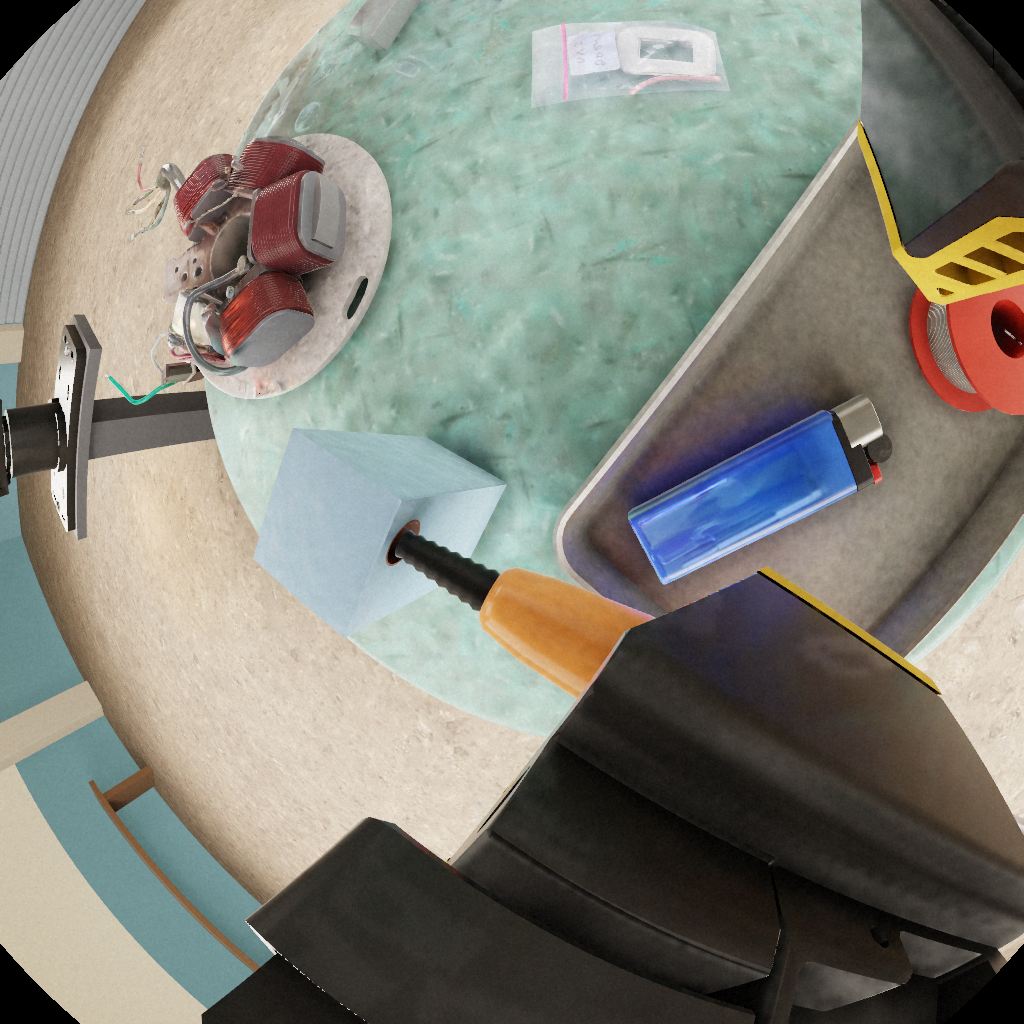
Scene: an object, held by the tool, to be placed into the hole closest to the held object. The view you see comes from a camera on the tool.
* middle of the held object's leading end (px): (402, 542)
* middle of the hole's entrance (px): (403, 543)
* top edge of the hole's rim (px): (417, 522)
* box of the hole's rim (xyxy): [387, 521, 418, 564]
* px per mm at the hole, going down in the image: 4.3
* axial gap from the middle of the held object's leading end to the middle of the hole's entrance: 1.1 mm
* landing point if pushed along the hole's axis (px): (398, 540)
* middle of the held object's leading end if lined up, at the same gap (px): (407, 545)
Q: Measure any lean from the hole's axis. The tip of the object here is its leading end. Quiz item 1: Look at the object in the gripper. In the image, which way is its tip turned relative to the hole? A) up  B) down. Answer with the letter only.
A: B
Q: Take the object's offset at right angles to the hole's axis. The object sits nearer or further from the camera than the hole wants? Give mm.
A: Nearer, 3.4 mm.
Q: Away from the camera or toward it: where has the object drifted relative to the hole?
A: Toward it
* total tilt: 3°
